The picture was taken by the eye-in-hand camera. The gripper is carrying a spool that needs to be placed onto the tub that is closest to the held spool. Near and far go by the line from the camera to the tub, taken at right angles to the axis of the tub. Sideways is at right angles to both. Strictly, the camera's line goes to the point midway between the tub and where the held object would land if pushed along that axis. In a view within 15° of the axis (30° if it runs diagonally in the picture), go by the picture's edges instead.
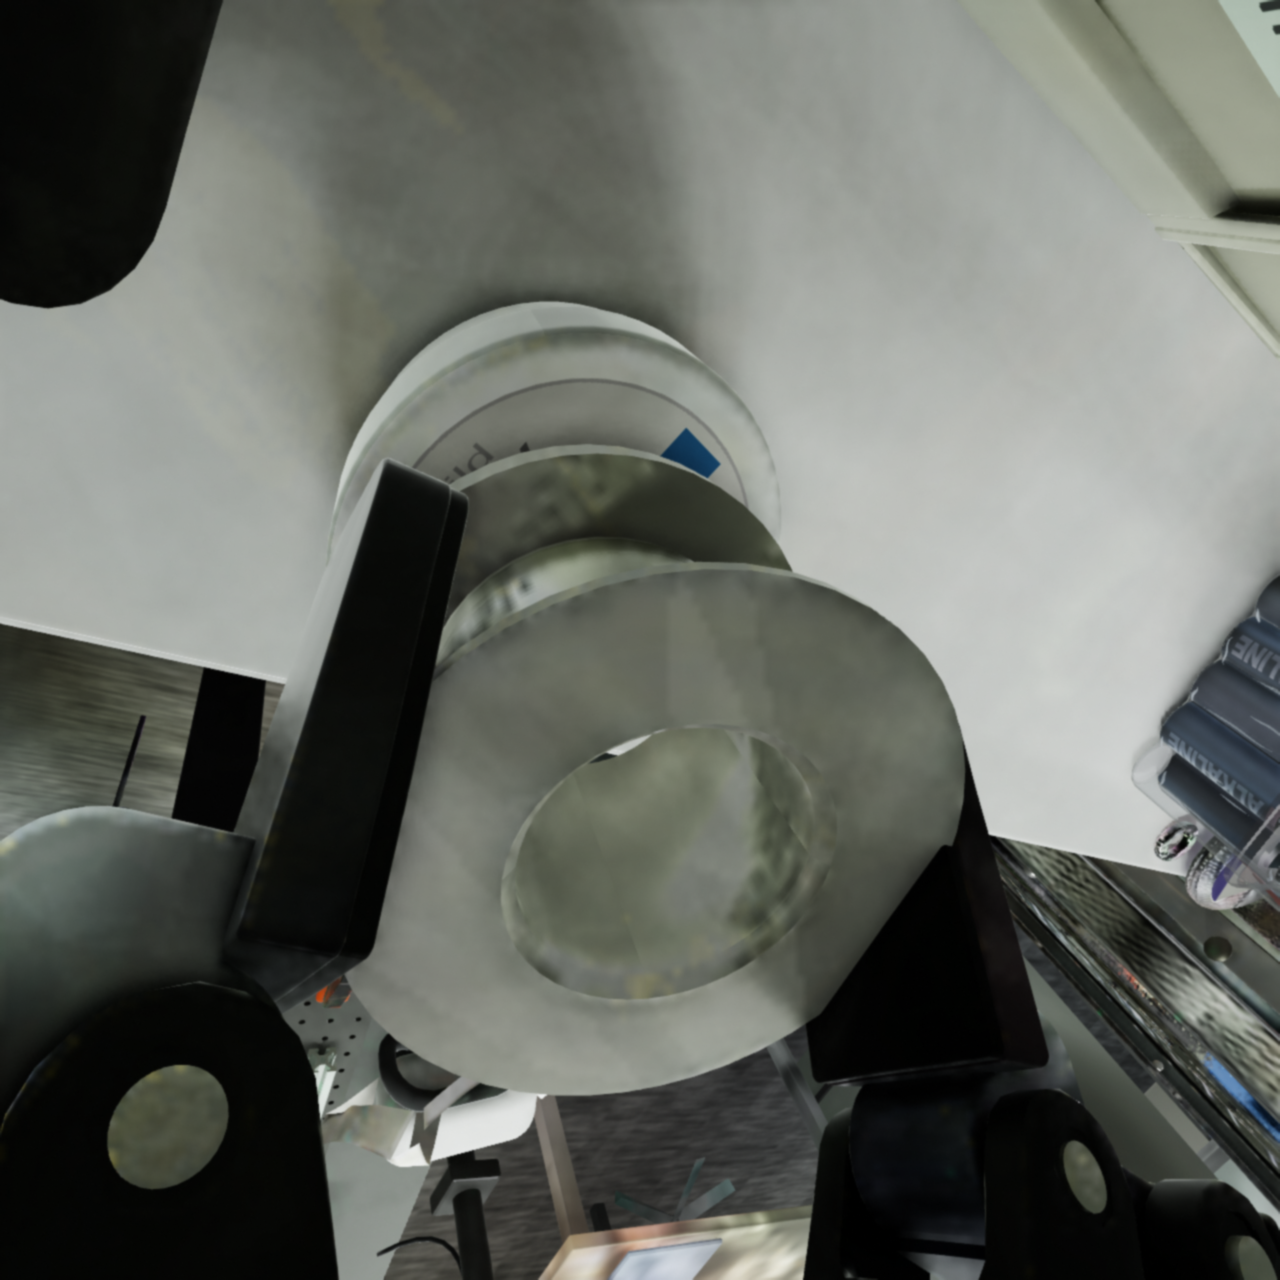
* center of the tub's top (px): [575, 577]
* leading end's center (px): [584, 671]
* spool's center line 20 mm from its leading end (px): [632, 763]
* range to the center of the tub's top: 11.2 cm
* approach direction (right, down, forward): [-0.32, -0.49, 0.81]
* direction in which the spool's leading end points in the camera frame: [-0.29, -0.41, 0.87]
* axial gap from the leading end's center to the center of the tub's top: 2.05 cm
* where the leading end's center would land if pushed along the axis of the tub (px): [545, 593]
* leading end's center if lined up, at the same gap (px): [620, 652]
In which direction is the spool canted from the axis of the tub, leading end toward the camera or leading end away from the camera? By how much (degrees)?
away, 6°
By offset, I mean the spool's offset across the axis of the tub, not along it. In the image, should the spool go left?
No
